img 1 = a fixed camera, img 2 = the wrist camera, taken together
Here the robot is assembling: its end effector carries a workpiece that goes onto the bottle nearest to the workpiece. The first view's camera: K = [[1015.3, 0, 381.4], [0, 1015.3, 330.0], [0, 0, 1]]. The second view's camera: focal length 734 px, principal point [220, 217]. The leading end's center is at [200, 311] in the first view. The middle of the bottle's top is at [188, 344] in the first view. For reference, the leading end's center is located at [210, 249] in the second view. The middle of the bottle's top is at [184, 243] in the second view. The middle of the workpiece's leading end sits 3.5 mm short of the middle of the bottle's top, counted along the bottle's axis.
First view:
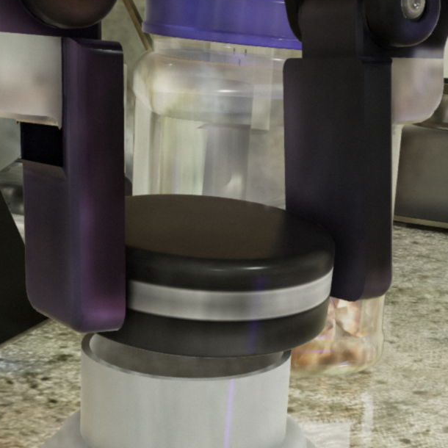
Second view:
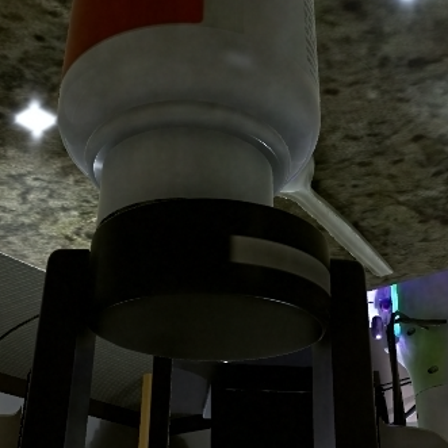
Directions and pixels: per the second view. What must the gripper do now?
Swing the workpiece's tail end 3 degrees nearer to the camera, pivoting on its leading end. Move the workpiece 4.5 mm to the left and 4.7 mm further from the camera. Then slide it straight on.
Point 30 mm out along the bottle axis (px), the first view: [195, 148]
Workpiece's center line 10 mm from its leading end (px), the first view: [205, 250]
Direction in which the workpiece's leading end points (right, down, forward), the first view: [-0.12, 0.93, 0.34]
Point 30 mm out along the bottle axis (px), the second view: [177, 412]
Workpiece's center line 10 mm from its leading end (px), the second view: [208, 306]
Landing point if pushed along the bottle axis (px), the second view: [210, 231]
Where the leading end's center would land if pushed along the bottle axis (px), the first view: [200, 332]

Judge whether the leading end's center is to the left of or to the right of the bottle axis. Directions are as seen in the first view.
Right

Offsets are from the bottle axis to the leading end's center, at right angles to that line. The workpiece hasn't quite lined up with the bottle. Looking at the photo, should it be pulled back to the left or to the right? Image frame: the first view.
It should be pulled back to the left.

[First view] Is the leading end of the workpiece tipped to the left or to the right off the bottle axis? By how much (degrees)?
1 degree left

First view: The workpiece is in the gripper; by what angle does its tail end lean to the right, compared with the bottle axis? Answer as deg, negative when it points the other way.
1
